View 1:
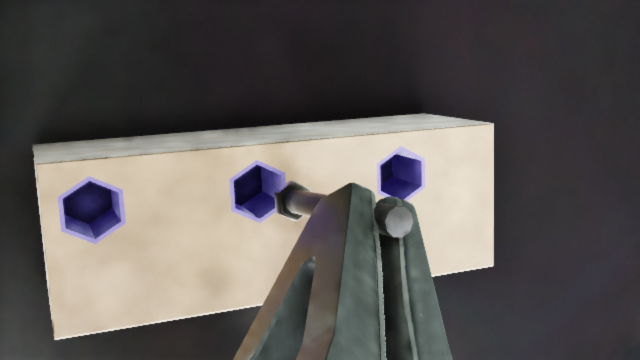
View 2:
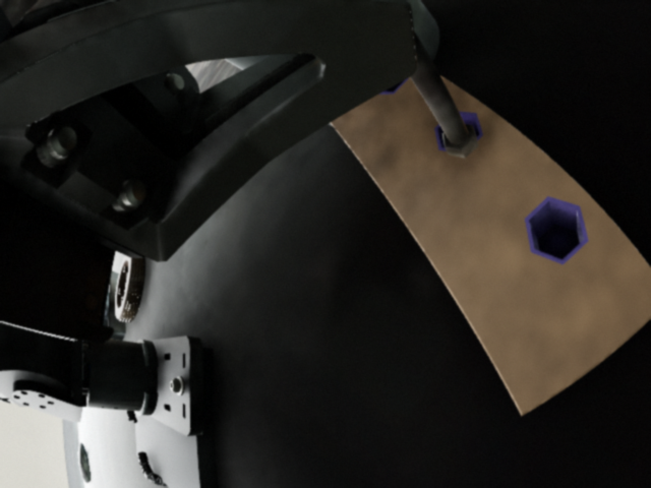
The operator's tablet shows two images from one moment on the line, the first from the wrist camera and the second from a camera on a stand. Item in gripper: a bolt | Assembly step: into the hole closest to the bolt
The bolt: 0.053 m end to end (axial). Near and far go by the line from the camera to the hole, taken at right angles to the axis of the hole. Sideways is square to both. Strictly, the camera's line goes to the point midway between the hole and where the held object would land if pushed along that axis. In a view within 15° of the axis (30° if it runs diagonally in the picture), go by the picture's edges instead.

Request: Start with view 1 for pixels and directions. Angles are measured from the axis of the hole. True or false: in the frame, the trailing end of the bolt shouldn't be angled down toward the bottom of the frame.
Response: False
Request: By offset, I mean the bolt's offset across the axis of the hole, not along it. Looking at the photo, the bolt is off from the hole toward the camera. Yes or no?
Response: No
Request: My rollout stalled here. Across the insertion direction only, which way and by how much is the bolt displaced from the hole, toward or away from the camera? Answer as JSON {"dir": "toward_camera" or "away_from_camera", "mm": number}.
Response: {"dir": "away_from_camera", "mm": 6.8}
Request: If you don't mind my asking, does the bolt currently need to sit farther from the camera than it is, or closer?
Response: closer
